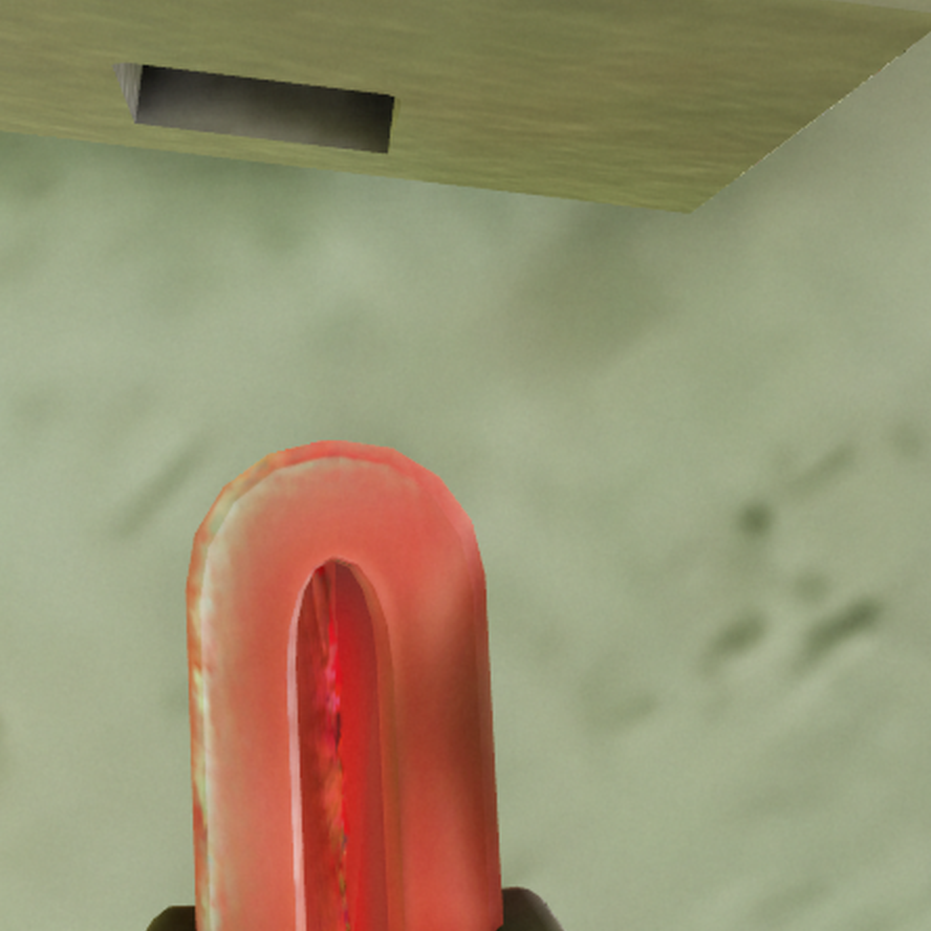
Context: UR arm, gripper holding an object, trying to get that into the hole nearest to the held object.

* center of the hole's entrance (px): (259, 110)
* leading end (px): (328, 444)
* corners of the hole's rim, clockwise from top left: (109, 60), (403, 96), (388, 154), (134, 123)
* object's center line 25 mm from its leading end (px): (345, 865)
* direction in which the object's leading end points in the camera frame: [-0.05, -0.99, 0.12]
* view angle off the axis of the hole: 77 degrees
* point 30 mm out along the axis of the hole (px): (203, 568)
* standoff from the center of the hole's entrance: 21.5 mm
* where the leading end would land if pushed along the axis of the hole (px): (367, 103)
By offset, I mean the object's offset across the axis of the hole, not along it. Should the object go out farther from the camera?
Yes
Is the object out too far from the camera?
No
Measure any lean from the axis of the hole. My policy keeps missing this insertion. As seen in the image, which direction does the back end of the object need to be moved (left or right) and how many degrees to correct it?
Left, 9 degrees
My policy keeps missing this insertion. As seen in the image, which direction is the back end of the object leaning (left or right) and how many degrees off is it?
Right, 9 degrees
